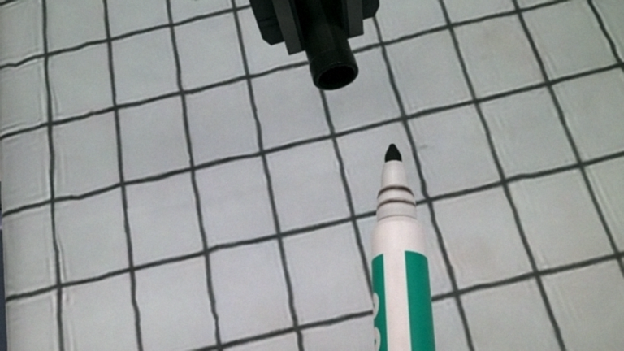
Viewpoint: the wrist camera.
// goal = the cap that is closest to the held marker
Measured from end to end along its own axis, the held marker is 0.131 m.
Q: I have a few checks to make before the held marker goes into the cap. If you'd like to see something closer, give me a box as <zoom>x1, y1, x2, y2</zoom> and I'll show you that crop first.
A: <zoom>240, 0, 510, 270</zoom>
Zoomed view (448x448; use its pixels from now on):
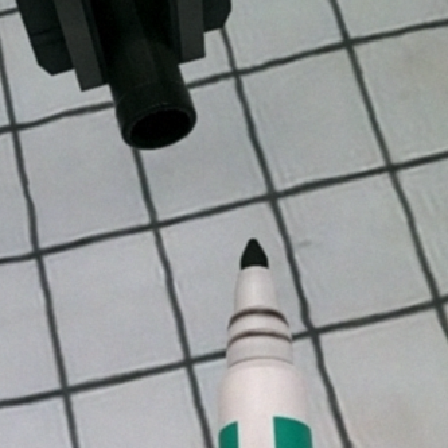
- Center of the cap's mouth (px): [160, 128]
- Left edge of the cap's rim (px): [130, 138]
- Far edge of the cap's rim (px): [165, 144]
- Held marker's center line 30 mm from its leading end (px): [261, 380]
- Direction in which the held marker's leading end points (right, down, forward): [0.01, -0.85, 0.52]
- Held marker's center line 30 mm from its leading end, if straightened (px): [300, 382]
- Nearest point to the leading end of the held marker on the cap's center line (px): [200, 258]
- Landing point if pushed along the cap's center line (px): [208, 110]

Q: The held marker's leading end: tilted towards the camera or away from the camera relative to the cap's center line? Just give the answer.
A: Away

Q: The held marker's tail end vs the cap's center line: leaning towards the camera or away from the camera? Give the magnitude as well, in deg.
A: Towards, 9°

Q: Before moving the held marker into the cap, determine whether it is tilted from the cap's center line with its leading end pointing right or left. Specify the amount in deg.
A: Right, 13°
